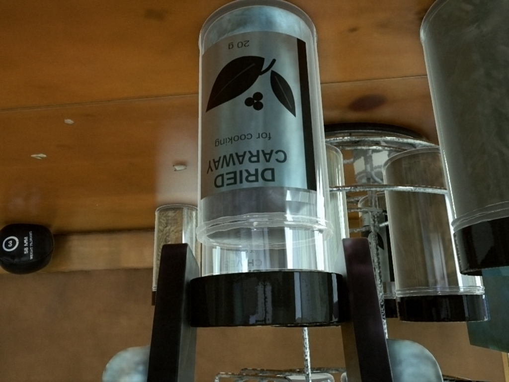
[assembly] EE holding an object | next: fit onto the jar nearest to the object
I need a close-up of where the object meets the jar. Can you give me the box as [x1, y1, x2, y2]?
[120, 82, 420, 382]
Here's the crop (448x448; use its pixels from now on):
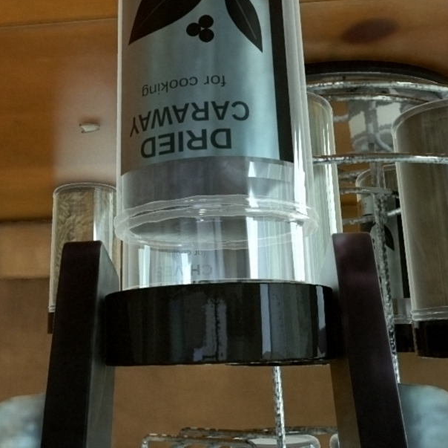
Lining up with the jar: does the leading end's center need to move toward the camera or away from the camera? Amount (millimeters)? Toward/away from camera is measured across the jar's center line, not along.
Unclear from this view: probably between 4.0 mm away and 15.0 mm away. A closer look or another angle would help.
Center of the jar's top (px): (218, 288)
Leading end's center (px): (218, 294)
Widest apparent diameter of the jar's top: 193 px
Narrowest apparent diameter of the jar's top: 18 px
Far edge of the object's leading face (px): (218, 303)
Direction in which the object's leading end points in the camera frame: [-0.03, -0.95, 0.30]
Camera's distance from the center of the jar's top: 13.1 cm
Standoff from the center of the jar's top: 1.8 mm
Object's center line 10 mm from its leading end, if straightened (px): (220, 348)
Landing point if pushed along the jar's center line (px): (218, 285)
